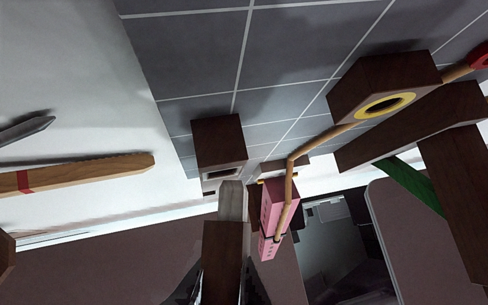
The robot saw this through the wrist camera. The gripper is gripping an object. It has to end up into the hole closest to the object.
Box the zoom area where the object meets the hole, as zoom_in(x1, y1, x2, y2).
zoom_in(190, 130, 350, 290)
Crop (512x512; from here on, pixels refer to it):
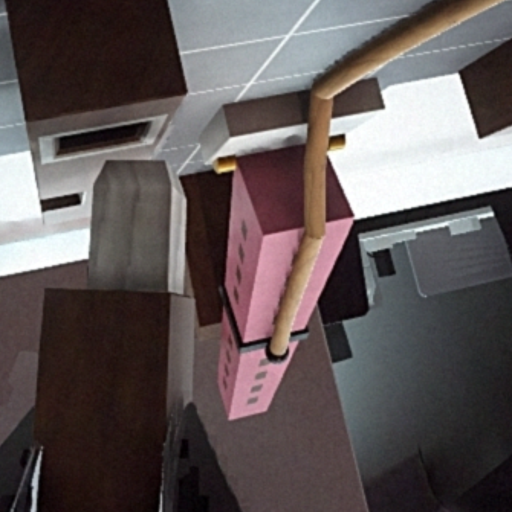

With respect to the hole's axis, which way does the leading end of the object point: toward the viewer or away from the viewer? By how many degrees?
away, 1.5 degrees

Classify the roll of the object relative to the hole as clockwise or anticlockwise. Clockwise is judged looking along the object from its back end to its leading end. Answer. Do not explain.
anticlockwise

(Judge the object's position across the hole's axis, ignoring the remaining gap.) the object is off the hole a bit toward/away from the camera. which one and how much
away, 2.5 mm

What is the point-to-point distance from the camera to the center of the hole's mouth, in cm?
11.0 cm

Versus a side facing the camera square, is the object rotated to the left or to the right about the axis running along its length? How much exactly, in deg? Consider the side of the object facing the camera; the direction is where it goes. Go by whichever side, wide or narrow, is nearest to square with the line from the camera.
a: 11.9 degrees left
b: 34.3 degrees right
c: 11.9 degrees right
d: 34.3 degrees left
a

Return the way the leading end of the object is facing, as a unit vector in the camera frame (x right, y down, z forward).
[0.04, -0.96, 0.28]

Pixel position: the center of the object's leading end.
(143, 166)

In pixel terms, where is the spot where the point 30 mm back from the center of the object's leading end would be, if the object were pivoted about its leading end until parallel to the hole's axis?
(191, 406)

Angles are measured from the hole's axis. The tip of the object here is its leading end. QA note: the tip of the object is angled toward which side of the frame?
Right

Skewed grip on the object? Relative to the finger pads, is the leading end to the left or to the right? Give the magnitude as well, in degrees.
0.0 degrees

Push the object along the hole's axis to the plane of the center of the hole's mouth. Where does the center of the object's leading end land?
(136, 137)

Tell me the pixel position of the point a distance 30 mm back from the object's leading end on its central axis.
(131, 412)

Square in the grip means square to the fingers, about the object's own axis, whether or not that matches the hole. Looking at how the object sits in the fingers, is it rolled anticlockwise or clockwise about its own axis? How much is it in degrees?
anticlockwise, 7.8 degrees

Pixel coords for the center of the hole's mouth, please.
(100, 140)

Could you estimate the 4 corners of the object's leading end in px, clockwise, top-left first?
(101, 159), (168, 159), (181, 174), (120, 173)

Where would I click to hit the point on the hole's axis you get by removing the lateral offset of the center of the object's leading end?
(106, 171)

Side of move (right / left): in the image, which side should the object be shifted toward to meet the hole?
Left

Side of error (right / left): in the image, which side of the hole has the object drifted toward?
Right
